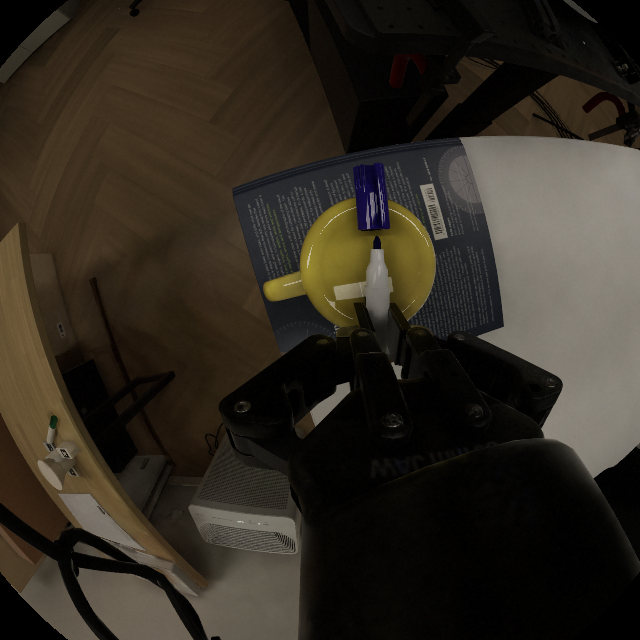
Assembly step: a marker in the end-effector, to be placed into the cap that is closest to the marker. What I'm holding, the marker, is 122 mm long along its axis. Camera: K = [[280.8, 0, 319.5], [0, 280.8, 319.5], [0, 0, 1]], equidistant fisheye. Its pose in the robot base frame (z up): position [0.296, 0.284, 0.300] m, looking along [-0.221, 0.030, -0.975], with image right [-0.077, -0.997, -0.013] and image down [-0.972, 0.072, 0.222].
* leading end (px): (377, 235)
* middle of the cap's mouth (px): (371, 230)
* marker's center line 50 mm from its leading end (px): (376, 322)
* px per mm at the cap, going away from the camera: 0.1
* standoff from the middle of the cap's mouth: 3.7 mm
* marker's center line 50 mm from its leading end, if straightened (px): (380, 322)
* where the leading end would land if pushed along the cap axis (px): (376, 229)
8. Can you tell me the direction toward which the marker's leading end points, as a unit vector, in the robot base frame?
[1.00, -0.05, 0.03]
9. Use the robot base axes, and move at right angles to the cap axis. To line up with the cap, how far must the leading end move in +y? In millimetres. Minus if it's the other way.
2.3
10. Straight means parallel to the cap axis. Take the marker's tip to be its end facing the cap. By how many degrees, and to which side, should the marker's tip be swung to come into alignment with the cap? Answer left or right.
3 degrees, left
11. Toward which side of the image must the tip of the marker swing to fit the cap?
Left
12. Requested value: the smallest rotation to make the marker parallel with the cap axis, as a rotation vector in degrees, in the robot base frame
[0, 0, 3]
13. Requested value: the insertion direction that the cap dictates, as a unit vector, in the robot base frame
[1.00, 0.00, 0.02]
